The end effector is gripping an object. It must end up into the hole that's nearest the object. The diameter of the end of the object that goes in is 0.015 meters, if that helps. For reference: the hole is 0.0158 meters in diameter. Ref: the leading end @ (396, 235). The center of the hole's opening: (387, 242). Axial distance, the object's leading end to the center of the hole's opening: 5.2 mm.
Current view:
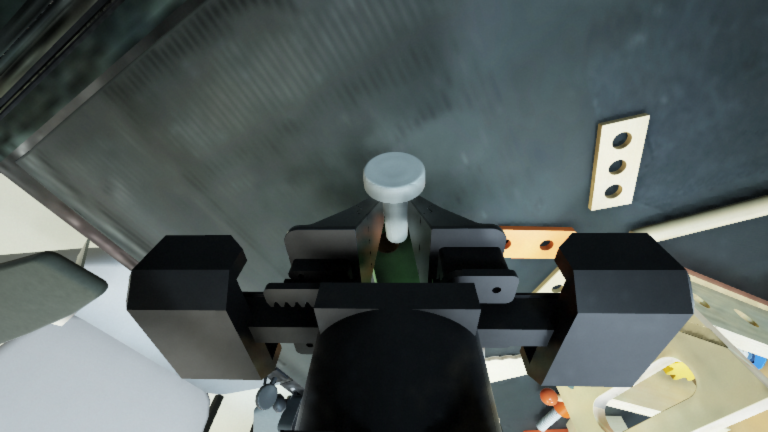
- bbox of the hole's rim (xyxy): [375, 233, 399, 252]
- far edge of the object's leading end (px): (396, 227)
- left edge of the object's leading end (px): (386, 235)
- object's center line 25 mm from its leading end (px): (395, 208)
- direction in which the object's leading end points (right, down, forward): [0.06, 0.69, 0.72]
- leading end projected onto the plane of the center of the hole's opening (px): (397, 240)

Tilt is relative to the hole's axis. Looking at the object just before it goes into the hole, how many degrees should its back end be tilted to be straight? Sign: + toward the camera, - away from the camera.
+3°

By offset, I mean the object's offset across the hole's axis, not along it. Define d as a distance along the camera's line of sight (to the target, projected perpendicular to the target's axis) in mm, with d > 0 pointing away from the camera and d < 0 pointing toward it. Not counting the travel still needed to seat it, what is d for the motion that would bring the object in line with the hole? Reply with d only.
-2

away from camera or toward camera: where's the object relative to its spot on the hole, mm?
away from camera, 2 mm

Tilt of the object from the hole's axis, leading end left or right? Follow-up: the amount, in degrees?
0°
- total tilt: 3°
